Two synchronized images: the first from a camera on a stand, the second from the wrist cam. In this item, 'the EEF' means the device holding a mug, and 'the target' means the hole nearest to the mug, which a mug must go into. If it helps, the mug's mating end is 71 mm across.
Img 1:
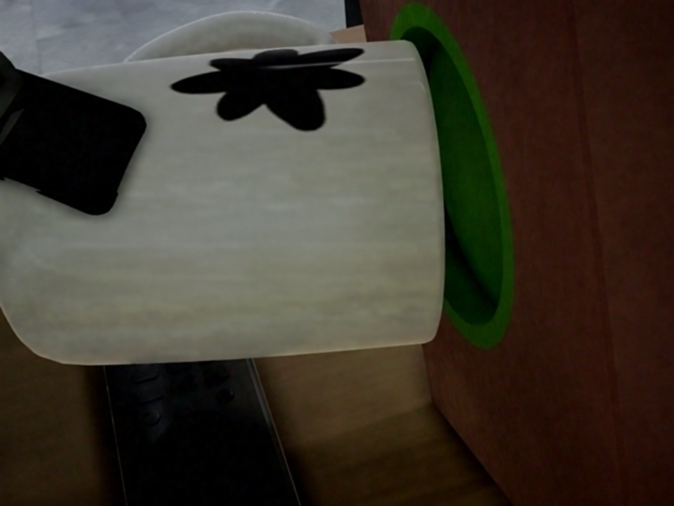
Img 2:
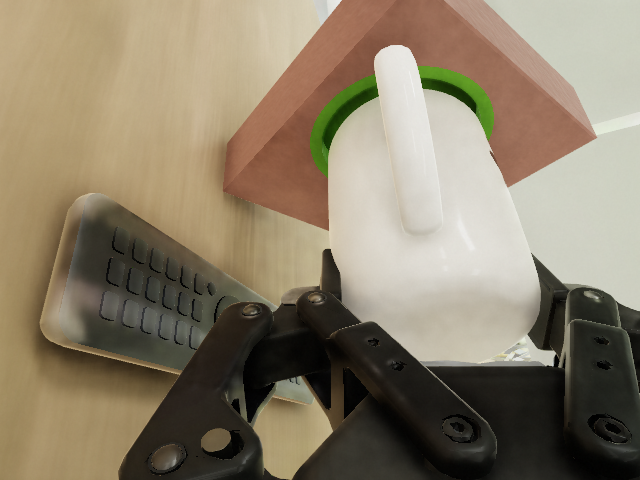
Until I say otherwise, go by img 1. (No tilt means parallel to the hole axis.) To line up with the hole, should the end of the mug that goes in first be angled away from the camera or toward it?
away
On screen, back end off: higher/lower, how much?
Higher, 9°
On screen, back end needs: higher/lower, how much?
Lower, 9°
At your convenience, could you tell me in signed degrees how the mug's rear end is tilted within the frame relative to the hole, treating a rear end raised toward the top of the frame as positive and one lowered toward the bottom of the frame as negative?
+9°
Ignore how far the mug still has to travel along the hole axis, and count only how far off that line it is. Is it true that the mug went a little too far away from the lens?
No
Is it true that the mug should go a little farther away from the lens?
Yes
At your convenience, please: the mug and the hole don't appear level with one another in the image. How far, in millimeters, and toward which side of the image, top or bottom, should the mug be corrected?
Toward the top, 1.8 mm
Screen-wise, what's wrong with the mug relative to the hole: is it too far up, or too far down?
It's too far down on the screen.
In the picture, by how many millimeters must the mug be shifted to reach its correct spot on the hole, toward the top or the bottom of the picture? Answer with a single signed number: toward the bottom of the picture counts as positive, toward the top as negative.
-1.8 mm
